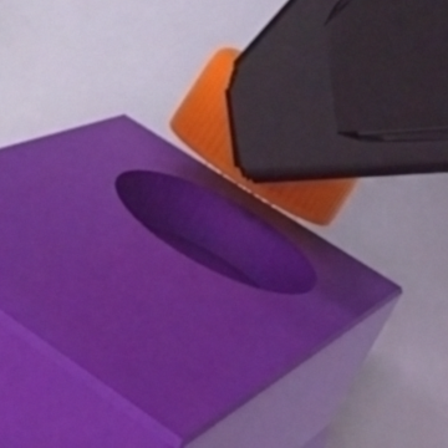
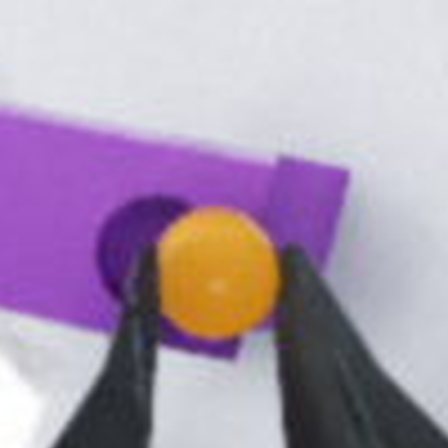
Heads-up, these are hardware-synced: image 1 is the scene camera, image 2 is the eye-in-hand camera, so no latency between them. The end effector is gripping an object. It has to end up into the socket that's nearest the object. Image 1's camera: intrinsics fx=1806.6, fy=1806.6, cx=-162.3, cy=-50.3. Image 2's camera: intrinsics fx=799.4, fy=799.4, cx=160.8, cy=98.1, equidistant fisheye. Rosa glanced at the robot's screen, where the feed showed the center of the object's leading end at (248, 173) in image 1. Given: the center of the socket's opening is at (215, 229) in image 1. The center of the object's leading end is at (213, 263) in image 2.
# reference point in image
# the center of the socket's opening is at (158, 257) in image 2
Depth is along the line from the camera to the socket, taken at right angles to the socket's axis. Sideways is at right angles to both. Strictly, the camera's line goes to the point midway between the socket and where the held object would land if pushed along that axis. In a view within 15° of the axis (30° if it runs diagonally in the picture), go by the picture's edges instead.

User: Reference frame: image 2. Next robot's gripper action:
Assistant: Tilt the object's tail end 9.8° to the left, pivoting on its leading end. Move the object 9.3 mm to the left and 5.2 mm further from the camera. Then push it straight in.

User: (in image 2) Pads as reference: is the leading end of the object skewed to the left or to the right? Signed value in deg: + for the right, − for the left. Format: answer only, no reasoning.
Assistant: 1.0
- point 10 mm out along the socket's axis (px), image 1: (256, 151)
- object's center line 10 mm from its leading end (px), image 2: (217, 282)
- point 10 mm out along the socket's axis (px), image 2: (149, 271)
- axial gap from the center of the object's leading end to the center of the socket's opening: 4.1 mm
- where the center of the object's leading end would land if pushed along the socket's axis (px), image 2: (216, 258)
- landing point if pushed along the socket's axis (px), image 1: (232, 204)
